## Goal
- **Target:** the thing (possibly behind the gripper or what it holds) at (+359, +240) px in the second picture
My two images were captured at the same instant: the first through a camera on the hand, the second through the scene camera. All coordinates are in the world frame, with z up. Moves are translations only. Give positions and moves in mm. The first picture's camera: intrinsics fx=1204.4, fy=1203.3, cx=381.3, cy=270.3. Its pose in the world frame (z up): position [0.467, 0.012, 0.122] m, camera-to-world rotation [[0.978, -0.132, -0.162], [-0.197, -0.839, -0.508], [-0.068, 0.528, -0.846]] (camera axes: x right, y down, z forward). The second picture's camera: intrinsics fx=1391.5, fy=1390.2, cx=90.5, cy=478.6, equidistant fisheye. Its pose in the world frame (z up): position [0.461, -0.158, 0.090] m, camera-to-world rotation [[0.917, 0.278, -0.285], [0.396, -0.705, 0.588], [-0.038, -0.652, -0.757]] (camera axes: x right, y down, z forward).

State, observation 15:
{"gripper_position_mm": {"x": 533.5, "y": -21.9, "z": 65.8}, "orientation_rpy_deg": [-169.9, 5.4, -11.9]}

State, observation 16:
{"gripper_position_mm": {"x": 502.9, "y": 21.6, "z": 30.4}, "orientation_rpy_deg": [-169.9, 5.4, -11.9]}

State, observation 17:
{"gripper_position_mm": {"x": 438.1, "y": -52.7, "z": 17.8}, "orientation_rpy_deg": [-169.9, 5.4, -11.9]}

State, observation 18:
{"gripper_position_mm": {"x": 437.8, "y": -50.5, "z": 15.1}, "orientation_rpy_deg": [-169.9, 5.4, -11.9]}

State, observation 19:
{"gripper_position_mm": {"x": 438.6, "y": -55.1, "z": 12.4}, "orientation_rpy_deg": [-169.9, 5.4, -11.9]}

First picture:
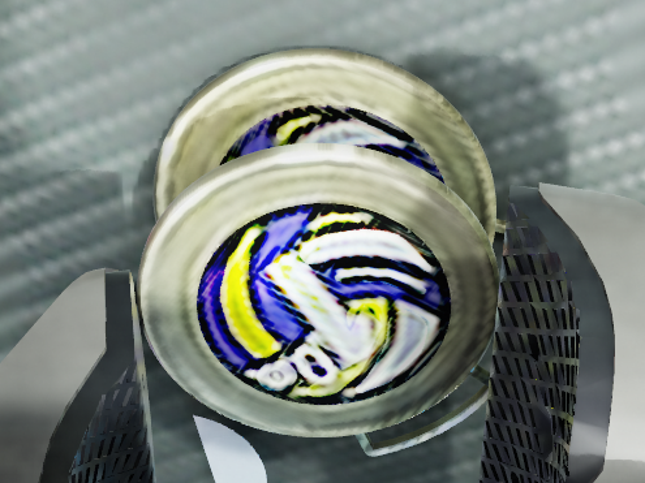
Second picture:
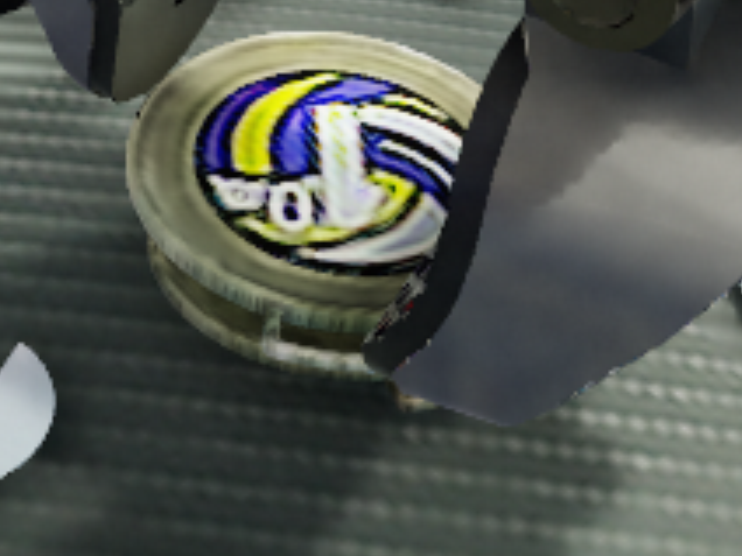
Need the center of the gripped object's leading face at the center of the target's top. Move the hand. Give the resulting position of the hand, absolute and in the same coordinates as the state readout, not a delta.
{"x": 439.7, "y": -49.9, "z": 2.8}
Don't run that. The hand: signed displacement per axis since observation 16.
{"x": -64.3, "y": -76.7, "z": -18.0}
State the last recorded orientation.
[-169.9, 5.4, -11.9]
